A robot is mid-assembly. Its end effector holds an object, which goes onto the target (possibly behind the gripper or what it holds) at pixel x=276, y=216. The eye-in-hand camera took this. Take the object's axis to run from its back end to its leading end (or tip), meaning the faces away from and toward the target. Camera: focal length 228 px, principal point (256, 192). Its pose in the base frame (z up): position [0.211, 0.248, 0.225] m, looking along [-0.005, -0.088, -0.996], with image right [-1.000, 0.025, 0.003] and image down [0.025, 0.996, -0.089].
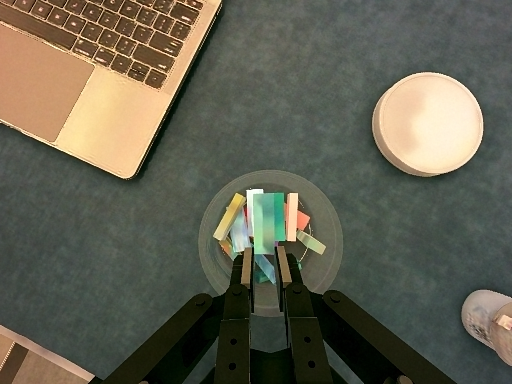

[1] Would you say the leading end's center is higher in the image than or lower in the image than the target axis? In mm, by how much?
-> 3 mm lower
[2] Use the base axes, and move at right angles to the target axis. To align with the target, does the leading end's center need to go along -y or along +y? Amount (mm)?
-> 3 mm -y
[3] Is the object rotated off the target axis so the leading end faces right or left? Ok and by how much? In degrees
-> Unclear from this view: somewhere between 7 degrees left and 21 degrees right. A closer look or another angle would help.
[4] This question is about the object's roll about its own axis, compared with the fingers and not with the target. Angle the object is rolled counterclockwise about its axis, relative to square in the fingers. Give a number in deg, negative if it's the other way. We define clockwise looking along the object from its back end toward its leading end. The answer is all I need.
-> -1
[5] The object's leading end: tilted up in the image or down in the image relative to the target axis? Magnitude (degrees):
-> Hard to tell from this view: somewhere between 9 degrees up and 19 degrees down. A closer look or another angle would help.
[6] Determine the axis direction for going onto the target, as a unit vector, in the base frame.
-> [0.00, 0.00, -1.00]
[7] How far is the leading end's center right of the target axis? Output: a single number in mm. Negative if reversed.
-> -12
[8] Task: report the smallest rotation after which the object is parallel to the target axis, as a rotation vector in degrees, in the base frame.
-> [3, 1, 0]
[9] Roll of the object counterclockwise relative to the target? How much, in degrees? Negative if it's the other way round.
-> -1
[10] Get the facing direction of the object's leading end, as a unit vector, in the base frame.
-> [0.03, -0.06, -1.00]
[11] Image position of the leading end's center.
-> (263, 222)
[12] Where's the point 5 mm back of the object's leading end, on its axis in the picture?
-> (264, 223)
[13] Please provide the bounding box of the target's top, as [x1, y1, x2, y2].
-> [267, 192, 285, 241]
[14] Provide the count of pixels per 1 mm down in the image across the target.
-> 1.2
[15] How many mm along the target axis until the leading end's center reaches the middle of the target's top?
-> Hard to tell when looking along the axis: roughly 20 to 41 mm. A look from the side would help.
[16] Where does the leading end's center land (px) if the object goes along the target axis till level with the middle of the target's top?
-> (262, 220)
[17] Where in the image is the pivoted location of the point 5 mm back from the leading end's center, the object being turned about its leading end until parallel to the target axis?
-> (263, 222)
